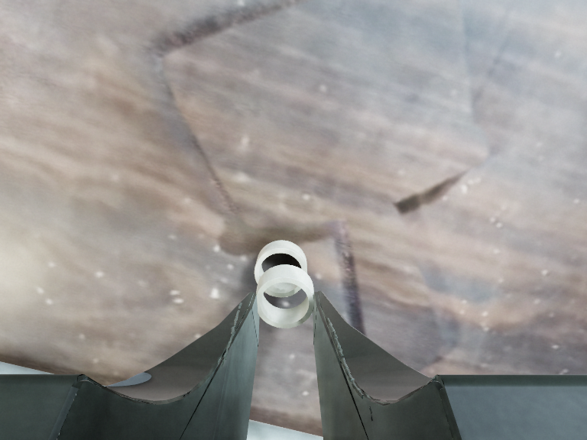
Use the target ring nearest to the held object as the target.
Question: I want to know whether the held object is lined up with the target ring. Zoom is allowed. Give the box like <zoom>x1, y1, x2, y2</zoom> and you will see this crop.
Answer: <zoom>230, 220, 340, 330</zoom>
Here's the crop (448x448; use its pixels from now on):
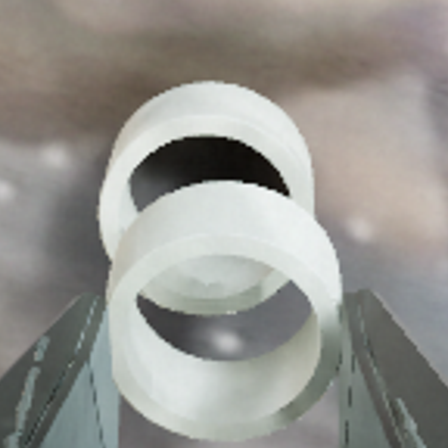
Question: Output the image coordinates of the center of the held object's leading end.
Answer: (225, 282)
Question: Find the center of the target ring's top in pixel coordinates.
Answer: (206, 217)
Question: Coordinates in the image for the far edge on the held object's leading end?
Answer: (216, 379)
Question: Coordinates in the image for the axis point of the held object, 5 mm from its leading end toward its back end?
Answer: (223, 311)
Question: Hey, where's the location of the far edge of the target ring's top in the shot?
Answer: (198, 317)
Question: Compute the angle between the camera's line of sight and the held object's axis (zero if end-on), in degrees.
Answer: 31.0
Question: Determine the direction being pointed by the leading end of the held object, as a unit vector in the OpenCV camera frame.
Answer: [0.01, -0.36, 0.93]
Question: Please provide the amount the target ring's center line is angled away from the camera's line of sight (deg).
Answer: 22.4
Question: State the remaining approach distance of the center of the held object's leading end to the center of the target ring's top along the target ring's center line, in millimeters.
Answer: 9.6 mm
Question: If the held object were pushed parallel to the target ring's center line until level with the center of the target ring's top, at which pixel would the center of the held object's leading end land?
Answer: (227, 241)
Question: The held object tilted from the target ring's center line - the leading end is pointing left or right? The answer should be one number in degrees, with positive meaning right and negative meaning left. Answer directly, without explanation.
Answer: -0.7
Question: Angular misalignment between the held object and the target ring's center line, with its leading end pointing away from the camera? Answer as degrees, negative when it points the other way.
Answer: -6.3
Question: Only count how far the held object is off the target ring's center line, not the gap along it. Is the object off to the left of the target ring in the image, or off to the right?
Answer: It's off to the right.
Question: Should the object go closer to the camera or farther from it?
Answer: Closer
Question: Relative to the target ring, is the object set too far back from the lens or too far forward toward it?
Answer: Too far back from the lens, 2.3 mm.
